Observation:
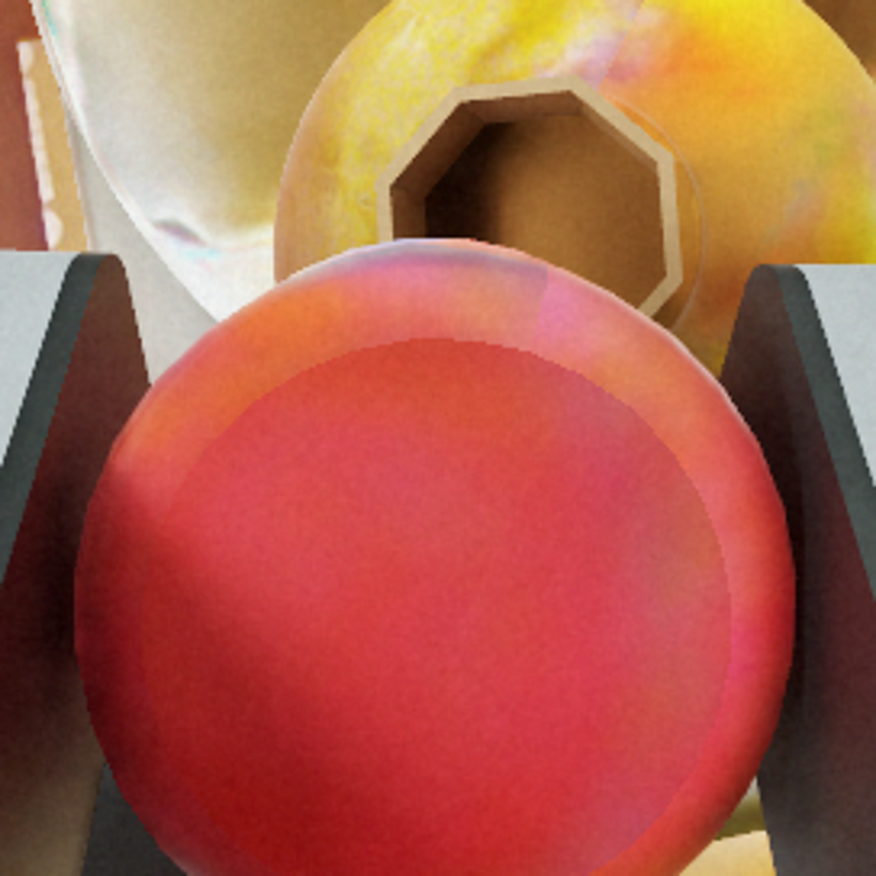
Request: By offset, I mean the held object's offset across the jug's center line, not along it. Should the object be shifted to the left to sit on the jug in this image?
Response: No
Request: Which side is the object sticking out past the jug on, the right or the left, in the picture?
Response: left
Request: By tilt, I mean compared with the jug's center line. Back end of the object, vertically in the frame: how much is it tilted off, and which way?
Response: 4°, down
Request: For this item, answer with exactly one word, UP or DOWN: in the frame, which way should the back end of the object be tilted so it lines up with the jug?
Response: UP
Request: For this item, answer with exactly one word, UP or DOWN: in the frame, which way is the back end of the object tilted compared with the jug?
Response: DOWN
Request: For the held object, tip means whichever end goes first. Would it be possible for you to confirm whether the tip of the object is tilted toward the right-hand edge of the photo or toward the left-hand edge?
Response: It is tilted toward the left-hand edge.
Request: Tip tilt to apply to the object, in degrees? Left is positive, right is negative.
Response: -12°
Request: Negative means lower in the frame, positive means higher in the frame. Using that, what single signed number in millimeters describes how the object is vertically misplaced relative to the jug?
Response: -20 mm
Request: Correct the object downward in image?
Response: No
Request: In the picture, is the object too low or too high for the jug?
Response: It's too low in the picture.
